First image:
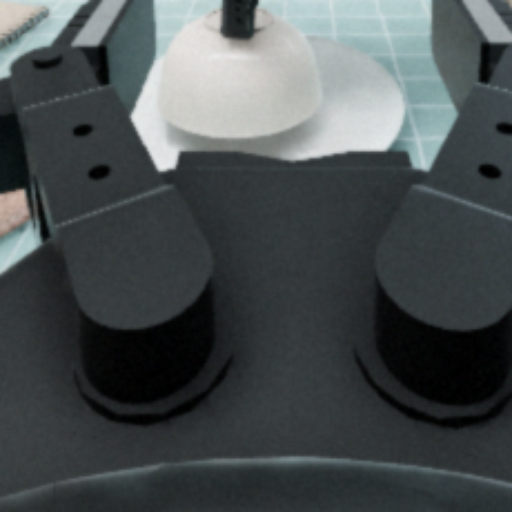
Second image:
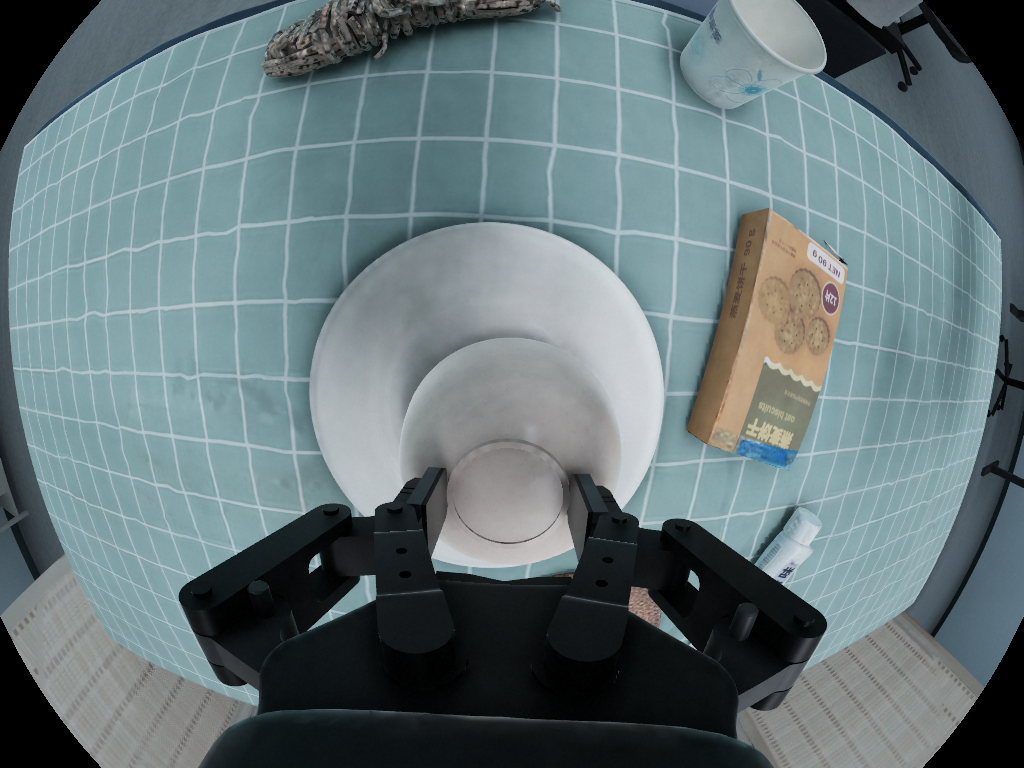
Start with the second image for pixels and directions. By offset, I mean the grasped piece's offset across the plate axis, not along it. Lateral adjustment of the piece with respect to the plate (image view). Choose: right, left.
Left
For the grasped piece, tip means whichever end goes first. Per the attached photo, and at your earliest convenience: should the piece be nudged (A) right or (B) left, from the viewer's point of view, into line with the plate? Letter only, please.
B
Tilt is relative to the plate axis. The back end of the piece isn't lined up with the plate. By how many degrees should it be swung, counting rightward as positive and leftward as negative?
+5°
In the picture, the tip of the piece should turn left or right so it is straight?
left
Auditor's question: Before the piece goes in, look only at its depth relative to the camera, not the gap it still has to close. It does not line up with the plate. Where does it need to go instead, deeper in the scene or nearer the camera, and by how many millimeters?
Nearer the camera, 17.3 mm
